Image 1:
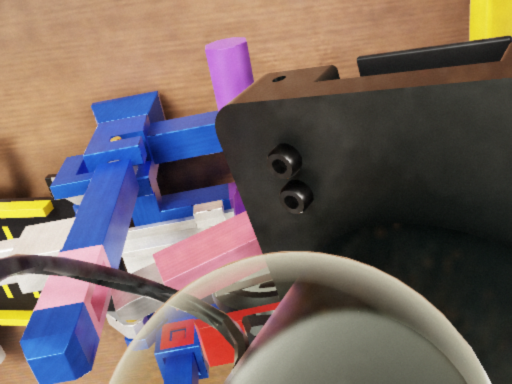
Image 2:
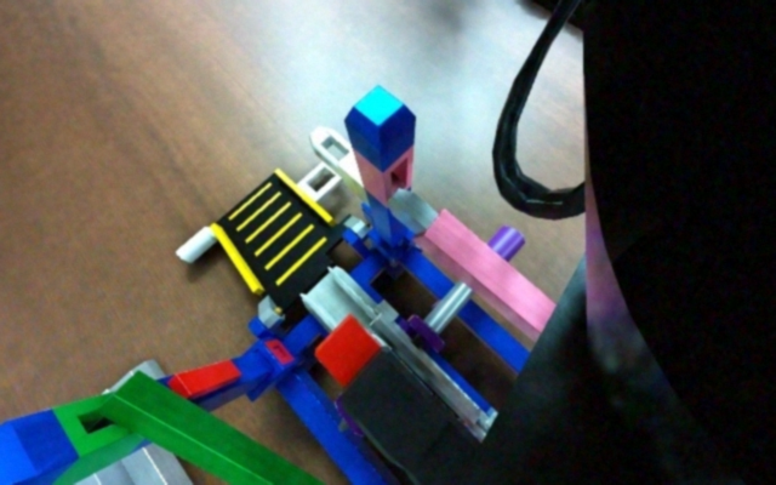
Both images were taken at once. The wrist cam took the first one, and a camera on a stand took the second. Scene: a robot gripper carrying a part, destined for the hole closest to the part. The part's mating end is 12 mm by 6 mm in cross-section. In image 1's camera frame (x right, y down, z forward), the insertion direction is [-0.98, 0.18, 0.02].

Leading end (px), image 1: [115, 305]
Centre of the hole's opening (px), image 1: [100, 290]
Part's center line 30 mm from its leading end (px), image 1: [222, 254]
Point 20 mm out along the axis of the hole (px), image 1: [179, 275]
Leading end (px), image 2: [392, 195]
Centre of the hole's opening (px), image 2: [399, 179]
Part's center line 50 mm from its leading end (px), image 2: [514, 299]
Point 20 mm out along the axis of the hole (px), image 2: [450, 223]
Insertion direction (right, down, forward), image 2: [-0.71, -0.67, 0.21]
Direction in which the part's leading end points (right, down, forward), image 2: [-0.77, -0.63, -0.09]
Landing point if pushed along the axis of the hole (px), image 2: [386, 191]
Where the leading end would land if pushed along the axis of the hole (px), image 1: [107, 306]

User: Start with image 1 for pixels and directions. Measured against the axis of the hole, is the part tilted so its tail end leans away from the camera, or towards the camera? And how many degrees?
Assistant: Away, 10 deg

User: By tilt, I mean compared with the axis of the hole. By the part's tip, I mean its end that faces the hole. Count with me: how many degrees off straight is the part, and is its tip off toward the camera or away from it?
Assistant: 10 degrees, toward the camera.

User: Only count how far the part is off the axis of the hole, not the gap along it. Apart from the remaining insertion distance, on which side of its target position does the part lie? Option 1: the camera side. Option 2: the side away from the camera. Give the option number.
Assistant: 2

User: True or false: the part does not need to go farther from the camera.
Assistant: True
